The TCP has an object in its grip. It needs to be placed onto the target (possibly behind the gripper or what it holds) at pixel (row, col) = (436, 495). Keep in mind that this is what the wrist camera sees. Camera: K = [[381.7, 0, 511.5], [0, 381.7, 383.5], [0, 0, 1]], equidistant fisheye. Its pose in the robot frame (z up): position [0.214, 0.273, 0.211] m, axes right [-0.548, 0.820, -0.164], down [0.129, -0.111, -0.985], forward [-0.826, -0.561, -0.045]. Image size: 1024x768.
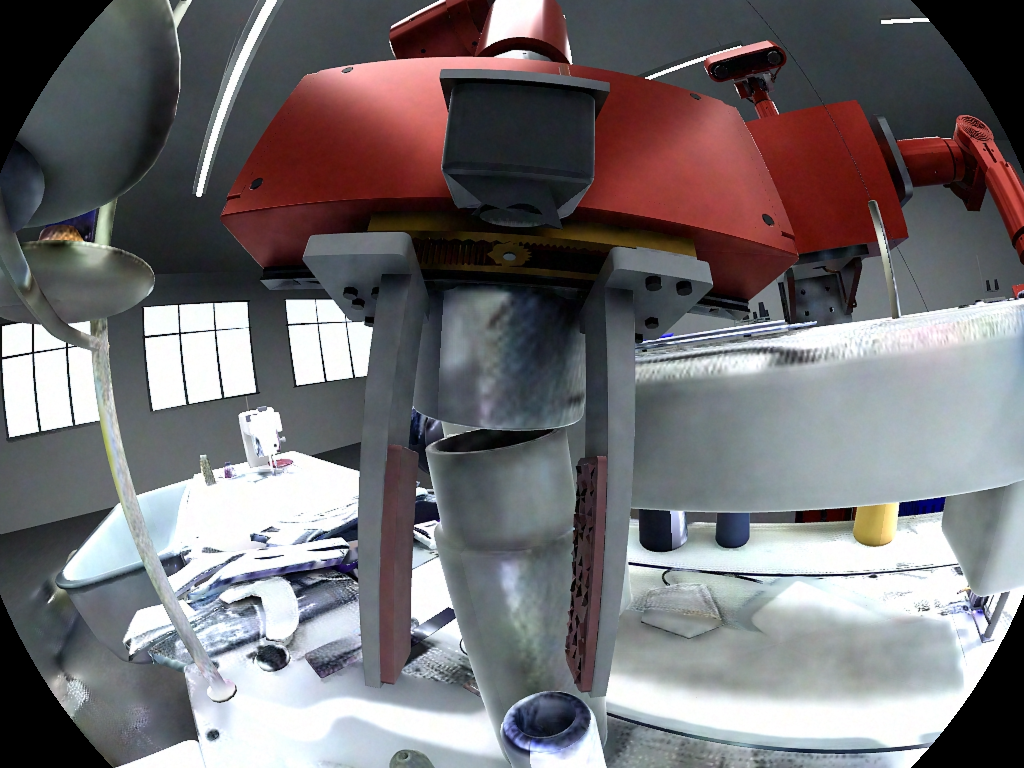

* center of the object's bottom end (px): (497, 407)
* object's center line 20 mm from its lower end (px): (501, 353)
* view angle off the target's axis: 80°
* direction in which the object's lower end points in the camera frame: [-0.07, 0.99, 0.15]
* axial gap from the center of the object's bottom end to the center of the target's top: 10.8 mm
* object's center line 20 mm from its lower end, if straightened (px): (488, 354)
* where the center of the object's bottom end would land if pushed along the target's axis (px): (502, 435)
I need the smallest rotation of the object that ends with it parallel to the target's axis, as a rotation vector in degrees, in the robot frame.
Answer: [14, 2, 0]
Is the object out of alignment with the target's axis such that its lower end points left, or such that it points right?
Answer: left
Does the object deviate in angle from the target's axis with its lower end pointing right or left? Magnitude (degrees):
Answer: 13° left
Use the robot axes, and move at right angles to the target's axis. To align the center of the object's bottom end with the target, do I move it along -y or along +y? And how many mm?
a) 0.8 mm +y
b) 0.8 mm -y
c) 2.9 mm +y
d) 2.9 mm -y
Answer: d
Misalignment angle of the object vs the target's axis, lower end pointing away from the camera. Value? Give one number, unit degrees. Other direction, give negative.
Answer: 7
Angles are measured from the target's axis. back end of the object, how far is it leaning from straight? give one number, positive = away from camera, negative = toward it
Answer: -7°
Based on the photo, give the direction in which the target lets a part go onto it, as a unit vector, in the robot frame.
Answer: [0.00, 0.00, -1.00]
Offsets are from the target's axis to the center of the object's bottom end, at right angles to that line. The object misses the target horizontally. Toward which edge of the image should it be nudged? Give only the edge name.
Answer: left
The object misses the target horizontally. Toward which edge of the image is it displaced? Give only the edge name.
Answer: right
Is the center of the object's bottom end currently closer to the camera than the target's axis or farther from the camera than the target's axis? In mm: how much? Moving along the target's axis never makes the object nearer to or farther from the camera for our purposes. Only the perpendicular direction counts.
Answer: 1.1 mm closer
